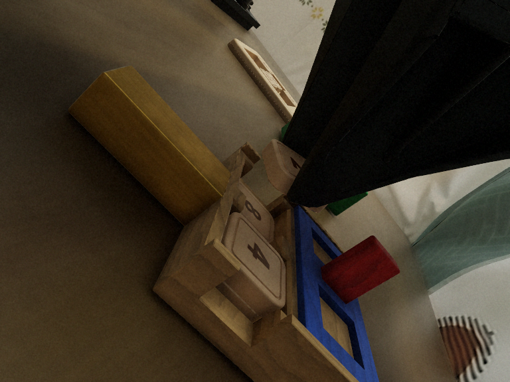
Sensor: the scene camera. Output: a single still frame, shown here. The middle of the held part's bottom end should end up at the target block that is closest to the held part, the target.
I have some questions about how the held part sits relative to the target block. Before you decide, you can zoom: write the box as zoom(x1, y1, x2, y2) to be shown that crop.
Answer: zoom(210, 120, 370, 280)
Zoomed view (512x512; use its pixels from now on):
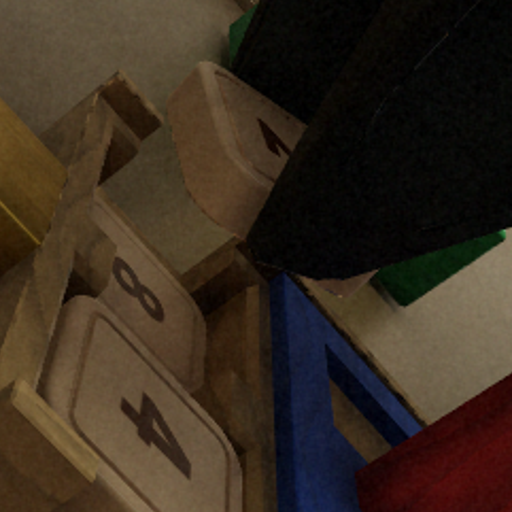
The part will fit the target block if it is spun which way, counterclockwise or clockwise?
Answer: clockwise
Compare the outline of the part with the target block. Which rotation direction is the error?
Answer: Counterclockwise
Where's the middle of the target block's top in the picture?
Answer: (139, 290)
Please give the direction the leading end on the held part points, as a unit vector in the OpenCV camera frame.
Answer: [-0.62, 0.67, 0.41]
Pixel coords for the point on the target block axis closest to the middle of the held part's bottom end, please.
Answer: (256, 202)
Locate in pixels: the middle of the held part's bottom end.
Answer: (255, 196)
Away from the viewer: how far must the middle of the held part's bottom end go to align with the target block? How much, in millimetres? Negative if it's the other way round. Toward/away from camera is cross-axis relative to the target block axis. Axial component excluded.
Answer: -1.5
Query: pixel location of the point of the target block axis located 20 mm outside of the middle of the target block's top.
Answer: (258, 201)
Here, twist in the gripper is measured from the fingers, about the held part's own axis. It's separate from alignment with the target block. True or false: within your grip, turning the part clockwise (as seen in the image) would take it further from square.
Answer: False
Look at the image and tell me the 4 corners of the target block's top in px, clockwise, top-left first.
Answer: (80, 173), (210, 314), (204, 420), (52, 259)
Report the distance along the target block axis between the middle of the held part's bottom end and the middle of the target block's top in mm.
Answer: 19.8 mm
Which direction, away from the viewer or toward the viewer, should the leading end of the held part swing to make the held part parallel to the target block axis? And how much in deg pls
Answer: toward, 6°
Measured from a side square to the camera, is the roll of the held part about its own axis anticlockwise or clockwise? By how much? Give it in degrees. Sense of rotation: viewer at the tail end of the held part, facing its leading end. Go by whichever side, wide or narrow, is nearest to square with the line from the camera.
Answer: anticlockwise, 32°
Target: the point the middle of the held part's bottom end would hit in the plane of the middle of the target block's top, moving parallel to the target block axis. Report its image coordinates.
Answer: (139, 283)
